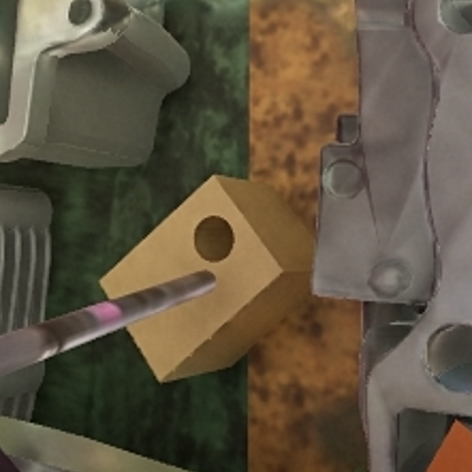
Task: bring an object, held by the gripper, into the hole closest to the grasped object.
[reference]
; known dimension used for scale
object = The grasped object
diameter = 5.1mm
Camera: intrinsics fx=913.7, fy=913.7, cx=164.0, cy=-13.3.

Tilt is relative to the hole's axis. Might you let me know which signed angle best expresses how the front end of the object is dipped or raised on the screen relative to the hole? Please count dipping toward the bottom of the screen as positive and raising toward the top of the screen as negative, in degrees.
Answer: -5°
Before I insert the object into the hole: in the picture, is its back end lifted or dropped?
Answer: Dropped
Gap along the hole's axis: 12.9 mm
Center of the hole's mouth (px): (213, 238)
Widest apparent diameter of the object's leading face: 24 px
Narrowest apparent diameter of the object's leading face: 21 px
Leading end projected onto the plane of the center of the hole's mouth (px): (230, 280)
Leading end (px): (207, 280)
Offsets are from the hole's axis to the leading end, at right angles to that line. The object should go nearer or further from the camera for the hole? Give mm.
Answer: Further, 4.4 mm.
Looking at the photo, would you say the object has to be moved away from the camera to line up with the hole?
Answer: Yes
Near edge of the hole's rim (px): (234, 238)
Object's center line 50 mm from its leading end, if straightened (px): (88, 285)
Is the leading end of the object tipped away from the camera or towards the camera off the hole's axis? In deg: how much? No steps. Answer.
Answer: Away, 8 degrees
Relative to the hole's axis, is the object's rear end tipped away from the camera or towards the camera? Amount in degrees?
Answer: Towards, 8 degrees
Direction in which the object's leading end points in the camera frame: [0.34, 0.19, 0.92]
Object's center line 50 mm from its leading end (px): (123, 311)
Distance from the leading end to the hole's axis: 10.5 mm
